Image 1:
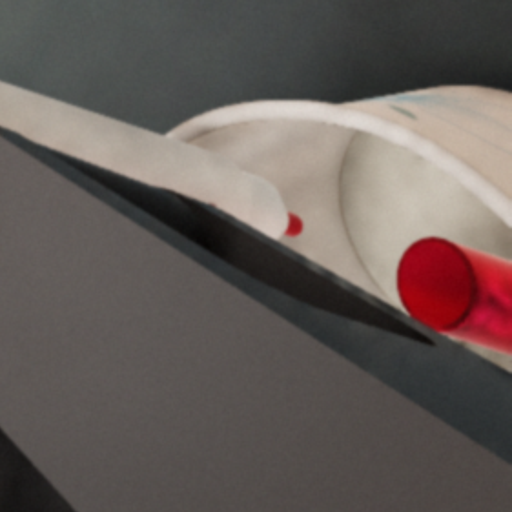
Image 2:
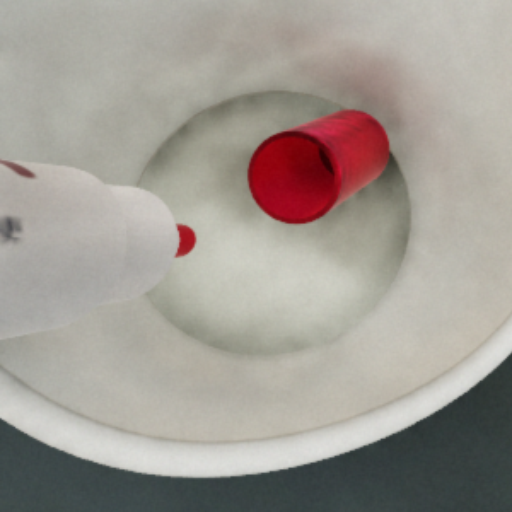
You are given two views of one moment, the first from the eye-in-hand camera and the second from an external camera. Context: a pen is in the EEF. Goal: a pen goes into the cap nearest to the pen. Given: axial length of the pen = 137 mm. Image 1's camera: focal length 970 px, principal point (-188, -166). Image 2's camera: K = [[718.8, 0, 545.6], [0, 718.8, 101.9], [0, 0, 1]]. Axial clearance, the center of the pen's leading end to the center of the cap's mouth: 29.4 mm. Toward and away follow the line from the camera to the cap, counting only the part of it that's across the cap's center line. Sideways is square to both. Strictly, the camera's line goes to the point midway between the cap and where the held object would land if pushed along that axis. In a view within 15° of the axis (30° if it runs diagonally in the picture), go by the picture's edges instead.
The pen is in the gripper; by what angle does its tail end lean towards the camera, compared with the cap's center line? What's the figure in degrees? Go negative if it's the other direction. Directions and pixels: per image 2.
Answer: 9

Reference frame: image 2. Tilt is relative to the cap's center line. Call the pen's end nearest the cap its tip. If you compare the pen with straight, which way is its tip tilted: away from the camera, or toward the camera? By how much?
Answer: Away from the camera, 9 degrees

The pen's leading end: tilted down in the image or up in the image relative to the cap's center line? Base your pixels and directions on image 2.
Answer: down

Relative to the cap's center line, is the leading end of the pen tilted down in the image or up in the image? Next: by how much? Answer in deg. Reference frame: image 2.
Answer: down, 13°

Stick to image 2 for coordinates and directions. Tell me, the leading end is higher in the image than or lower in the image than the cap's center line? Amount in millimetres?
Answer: lower, 0.6 mm

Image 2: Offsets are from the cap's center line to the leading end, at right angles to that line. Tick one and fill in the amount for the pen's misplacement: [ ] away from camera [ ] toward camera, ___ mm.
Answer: Away from camera, 2.5 mm

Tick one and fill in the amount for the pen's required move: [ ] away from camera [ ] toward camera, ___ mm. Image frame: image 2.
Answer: Toward camera, 2.5 mm
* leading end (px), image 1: (295, 225)
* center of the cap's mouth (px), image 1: (434, 283)
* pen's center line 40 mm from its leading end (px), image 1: (145, 180)
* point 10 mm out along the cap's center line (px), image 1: (390, 268)
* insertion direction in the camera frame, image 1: [0.91, 0.35, 0.22]
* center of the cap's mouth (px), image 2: (293, 178)
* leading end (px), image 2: (184, 240)
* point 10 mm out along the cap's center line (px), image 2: (267, 191)
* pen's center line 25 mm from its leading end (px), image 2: (40, 246)
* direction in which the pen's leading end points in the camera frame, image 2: [0.02, 0.17, 0.99]
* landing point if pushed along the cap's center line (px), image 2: (282, 188)
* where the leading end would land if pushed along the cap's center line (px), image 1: (427, 269)

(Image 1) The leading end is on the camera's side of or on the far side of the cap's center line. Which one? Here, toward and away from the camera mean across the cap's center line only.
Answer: far side

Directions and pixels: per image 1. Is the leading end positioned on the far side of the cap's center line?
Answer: yes

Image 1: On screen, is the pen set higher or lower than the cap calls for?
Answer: higher

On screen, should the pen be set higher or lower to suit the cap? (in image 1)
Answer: lower
